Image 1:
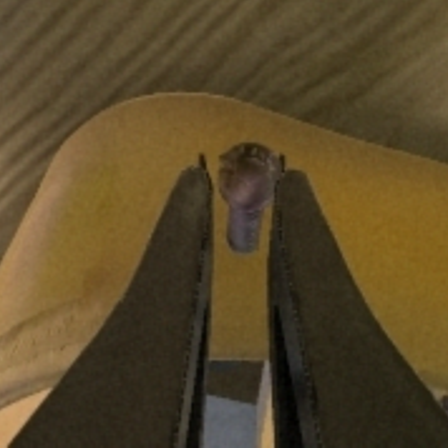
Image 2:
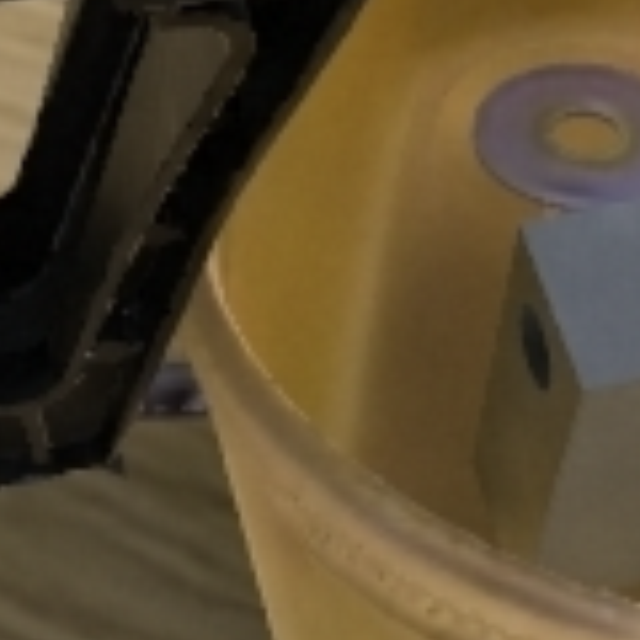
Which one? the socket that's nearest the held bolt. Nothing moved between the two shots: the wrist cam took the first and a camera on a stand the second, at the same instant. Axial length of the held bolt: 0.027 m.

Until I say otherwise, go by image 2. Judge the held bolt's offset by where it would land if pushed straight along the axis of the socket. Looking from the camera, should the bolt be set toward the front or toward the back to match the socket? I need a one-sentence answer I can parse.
It should be set toward the front.
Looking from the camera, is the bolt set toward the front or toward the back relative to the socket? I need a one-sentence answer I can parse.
It is set toward the back.
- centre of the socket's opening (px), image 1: [219, 350]
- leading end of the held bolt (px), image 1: [242, 243]
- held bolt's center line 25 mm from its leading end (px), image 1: [244, 170]
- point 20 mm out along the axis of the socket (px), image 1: [218, 286]
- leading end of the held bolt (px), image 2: [217, 388]
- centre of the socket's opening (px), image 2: [534, 346]
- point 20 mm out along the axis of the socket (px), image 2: [329, 387]
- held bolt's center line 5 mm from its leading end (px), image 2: [165, 390]
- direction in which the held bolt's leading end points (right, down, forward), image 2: [0.95, -0.01, 0.30]
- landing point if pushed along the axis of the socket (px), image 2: [520, 328]
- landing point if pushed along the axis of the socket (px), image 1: [241, 342]
